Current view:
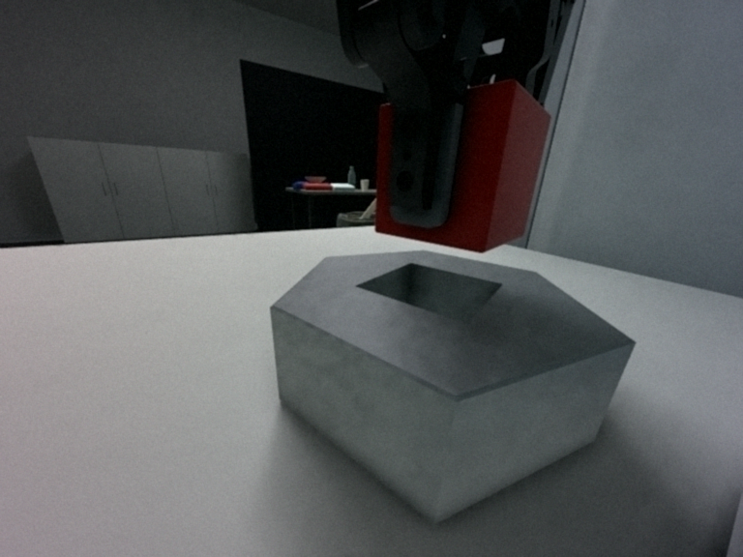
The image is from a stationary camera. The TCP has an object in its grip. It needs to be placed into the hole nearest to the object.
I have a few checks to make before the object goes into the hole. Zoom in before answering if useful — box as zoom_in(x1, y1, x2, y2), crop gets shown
zoom_in(260, 20, 590, 350)
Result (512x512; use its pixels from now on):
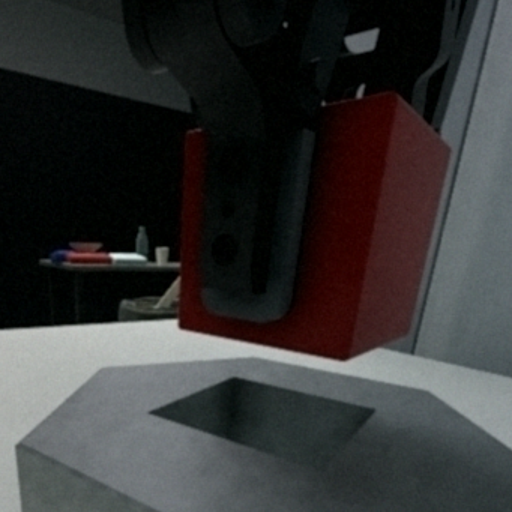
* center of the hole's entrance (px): (266, 411)
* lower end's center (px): (294, 333)
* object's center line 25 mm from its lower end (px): (307, 243)
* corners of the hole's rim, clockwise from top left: (145, 412), (234, 376), (377, 409), (321, 471)
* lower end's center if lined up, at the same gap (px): (275, 333)
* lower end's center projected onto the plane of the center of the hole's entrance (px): (284, 409)

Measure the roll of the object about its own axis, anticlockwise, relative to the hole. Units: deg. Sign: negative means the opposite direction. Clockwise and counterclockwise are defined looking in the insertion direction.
-5

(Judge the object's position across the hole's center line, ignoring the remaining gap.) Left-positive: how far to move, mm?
5 mm

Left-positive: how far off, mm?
-5 mm

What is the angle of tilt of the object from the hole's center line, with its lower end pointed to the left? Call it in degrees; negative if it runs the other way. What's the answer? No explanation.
0

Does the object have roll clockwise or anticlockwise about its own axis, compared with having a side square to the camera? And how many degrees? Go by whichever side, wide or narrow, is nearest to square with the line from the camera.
26° clockwise

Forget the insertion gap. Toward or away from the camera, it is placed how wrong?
Too far away from the camera
